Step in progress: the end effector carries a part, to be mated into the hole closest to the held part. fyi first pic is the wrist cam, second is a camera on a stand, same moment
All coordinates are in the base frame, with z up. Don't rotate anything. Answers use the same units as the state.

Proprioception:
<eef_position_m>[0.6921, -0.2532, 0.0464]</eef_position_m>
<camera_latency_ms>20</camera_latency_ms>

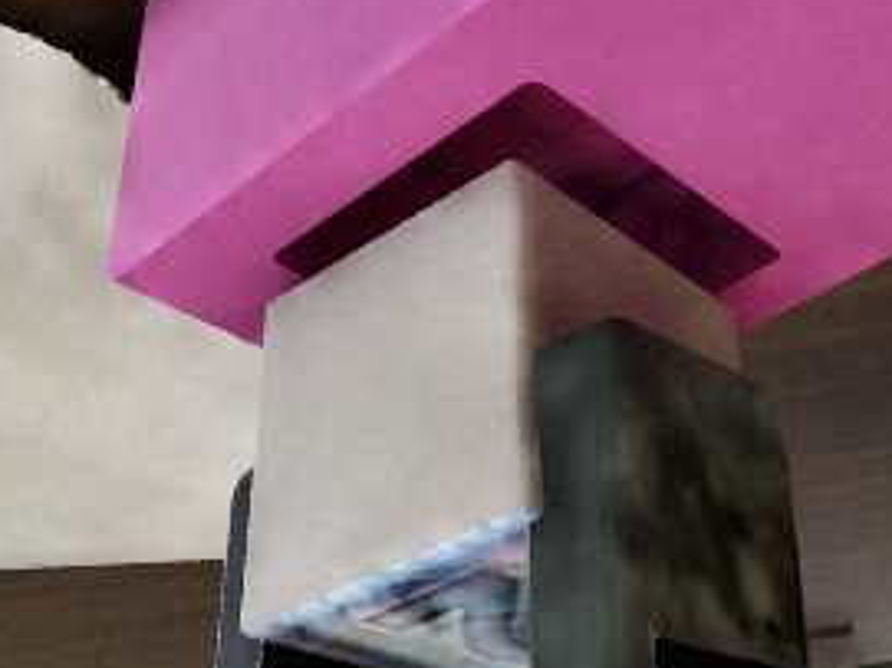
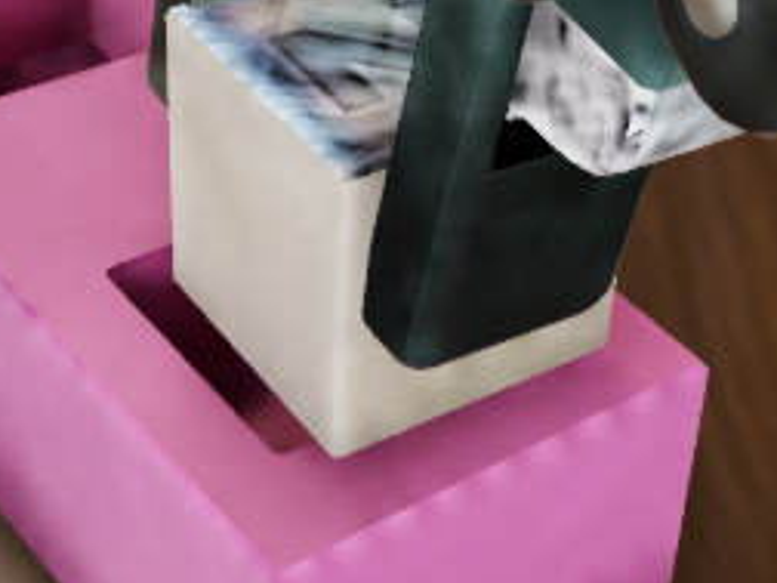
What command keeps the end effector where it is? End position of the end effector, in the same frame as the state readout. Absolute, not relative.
[0.6921, -0.2532, 0.0464]
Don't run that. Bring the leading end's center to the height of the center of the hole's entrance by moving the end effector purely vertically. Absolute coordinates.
[0.6921, -0.2532, 0.0456]
